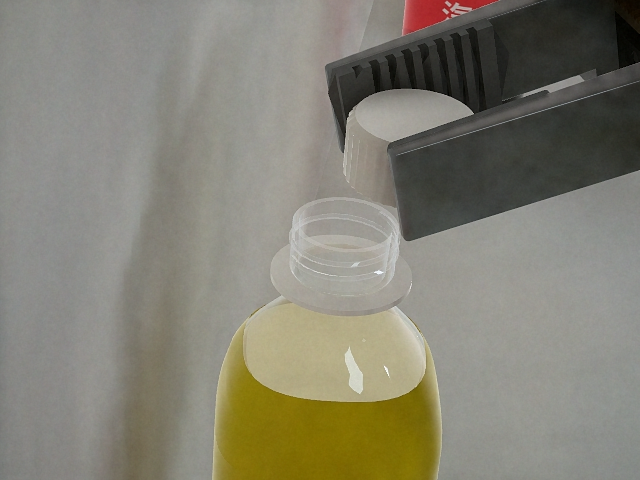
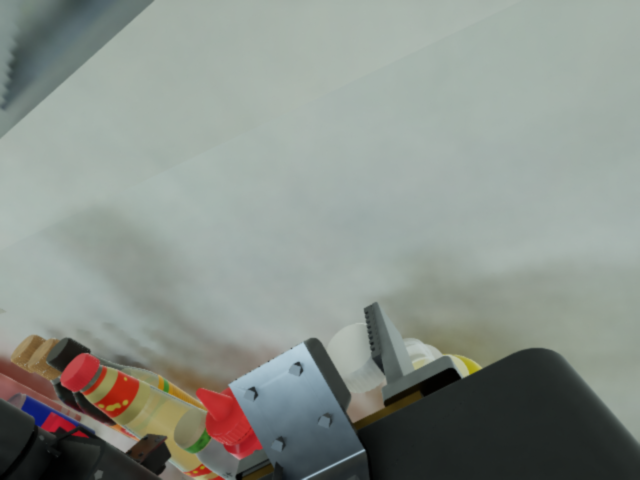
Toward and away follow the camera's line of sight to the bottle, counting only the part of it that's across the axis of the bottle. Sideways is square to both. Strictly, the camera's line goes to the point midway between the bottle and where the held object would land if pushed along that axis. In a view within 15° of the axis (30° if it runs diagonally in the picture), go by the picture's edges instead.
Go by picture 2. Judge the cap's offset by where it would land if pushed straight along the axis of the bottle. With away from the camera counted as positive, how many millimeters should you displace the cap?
2.6 mm
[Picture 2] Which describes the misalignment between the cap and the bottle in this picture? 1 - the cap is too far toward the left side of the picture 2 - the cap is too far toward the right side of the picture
1
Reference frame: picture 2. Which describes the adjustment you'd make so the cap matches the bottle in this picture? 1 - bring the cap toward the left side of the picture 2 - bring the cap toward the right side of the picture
2
